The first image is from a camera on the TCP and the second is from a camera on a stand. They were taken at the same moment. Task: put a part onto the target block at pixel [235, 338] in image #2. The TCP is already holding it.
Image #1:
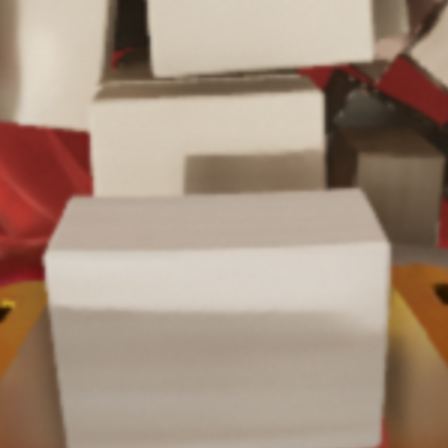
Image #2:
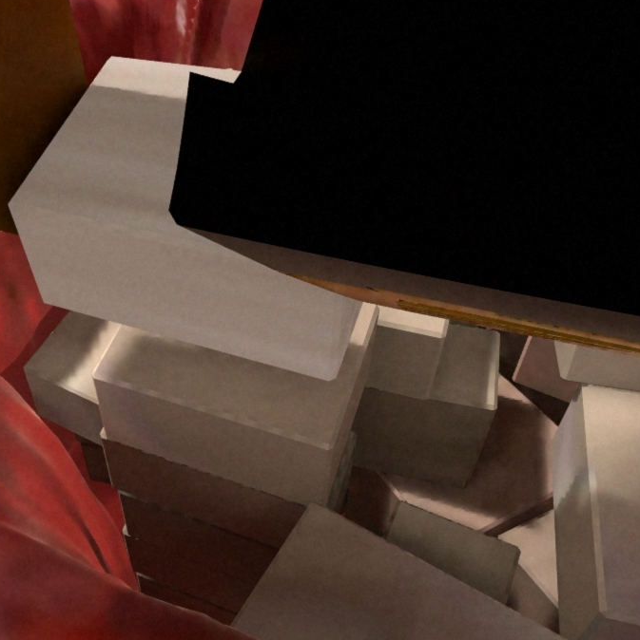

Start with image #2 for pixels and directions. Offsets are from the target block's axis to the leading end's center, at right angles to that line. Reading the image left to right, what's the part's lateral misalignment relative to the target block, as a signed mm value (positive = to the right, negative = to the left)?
-2.1 mm

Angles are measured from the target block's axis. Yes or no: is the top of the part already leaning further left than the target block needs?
yes

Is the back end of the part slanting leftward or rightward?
It slants leftward.

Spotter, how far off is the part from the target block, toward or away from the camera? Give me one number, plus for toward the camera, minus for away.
+7.3 mm

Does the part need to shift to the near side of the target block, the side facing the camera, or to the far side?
far

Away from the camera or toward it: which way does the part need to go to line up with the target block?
away

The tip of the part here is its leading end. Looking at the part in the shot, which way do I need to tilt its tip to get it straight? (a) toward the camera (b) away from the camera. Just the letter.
a
